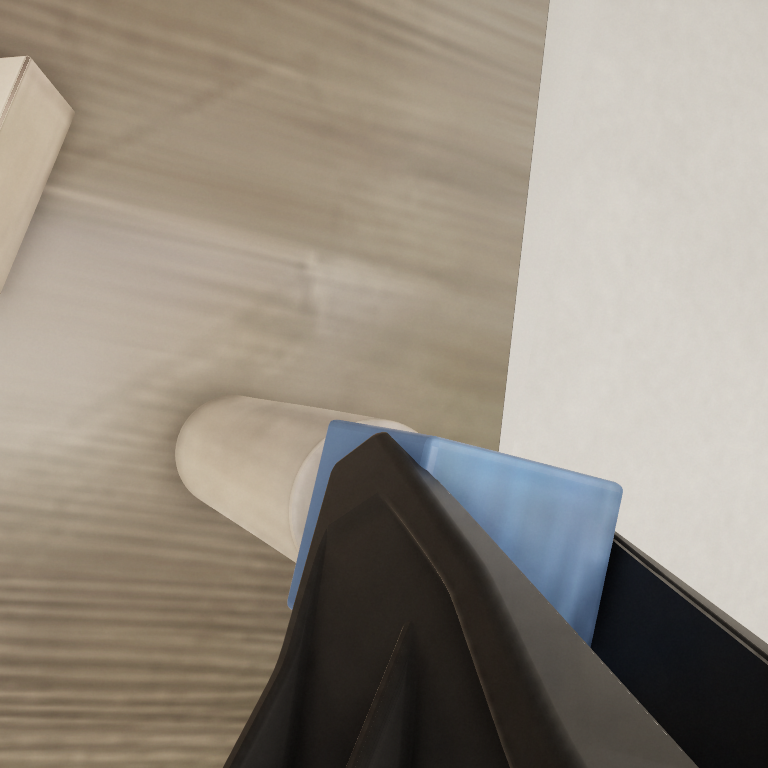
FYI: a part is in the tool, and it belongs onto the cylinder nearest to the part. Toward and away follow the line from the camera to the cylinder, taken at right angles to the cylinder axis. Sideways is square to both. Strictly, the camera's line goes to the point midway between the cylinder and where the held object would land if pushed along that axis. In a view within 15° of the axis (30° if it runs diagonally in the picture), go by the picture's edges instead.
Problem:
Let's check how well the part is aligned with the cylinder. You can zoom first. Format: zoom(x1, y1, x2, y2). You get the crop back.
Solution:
zoom(200, 358, 610, 768)
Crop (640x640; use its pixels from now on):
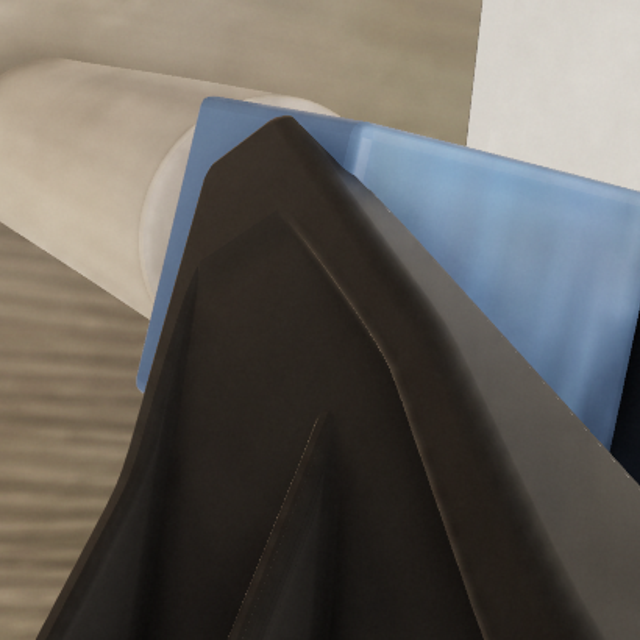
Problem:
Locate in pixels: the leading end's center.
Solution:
(307, 266)
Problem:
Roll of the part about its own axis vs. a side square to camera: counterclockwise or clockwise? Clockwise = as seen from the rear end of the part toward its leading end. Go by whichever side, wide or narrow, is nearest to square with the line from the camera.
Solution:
counterclockwise
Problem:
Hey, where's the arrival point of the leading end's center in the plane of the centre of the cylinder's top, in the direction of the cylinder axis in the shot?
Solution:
(233, 236)
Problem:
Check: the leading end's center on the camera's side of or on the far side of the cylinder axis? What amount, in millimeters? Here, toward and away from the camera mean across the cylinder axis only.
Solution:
camera's side, 4.0 mm
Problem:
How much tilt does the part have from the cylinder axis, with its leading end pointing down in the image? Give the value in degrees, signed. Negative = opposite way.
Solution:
1
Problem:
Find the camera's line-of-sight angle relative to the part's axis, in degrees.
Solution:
30°
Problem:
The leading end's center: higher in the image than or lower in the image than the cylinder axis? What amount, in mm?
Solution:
lower, 2.0 mm
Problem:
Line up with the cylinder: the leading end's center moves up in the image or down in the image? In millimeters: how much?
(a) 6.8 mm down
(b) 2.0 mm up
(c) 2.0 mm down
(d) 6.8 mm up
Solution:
b
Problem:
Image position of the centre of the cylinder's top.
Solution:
(271, 230)
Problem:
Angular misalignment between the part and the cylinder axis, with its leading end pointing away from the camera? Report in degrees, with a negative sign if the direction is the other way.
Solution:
-1
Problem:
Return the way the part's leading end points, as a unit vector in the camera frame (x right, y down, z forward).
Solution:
[-0.45, -0.03, 0.89]
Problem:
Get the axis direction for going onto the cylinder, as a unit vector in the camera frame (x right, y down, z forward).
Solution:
[-0.43, -0.03, 0.90]
